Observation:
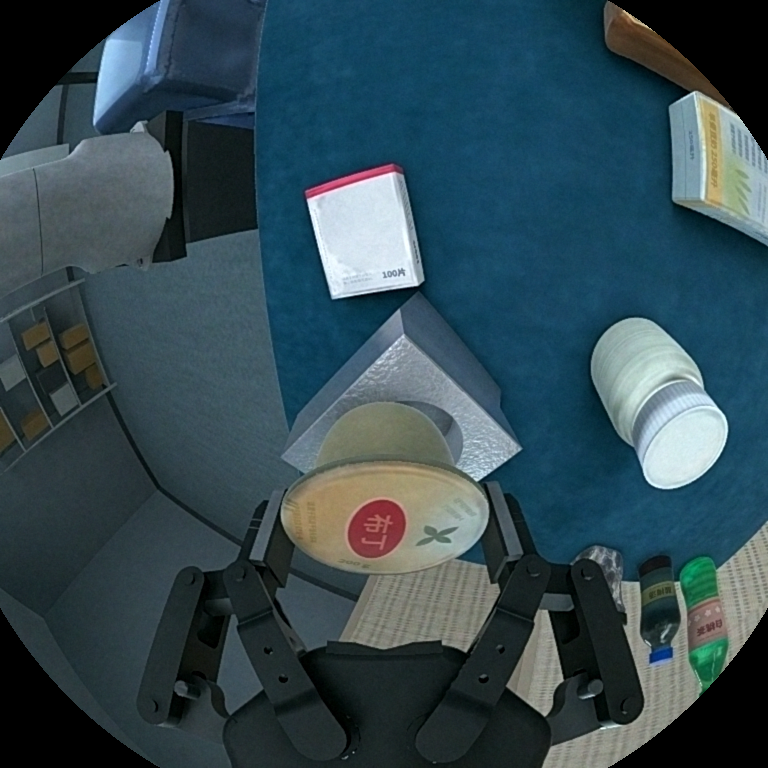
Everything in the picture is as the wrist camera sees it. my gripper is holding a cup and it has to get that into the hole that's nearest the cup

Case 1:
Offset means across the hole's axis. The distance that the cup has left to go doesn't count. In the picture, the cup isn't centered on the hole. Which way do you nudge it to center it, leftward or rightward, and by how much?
Rightward, 11.1 mm
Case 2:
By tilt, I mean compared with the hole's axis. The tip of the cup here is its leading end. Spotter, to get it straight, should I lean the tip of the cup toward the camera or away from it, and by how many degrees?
Away from the camera, 2°
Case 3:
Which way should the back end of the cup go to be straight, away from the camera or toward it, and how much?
Toward the camera, 2 degrees.
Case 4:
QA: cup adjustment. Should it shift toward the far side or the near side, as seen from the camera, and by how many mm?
Far side, 13.2 mm
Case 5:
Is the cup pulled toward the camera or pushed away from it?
pulled
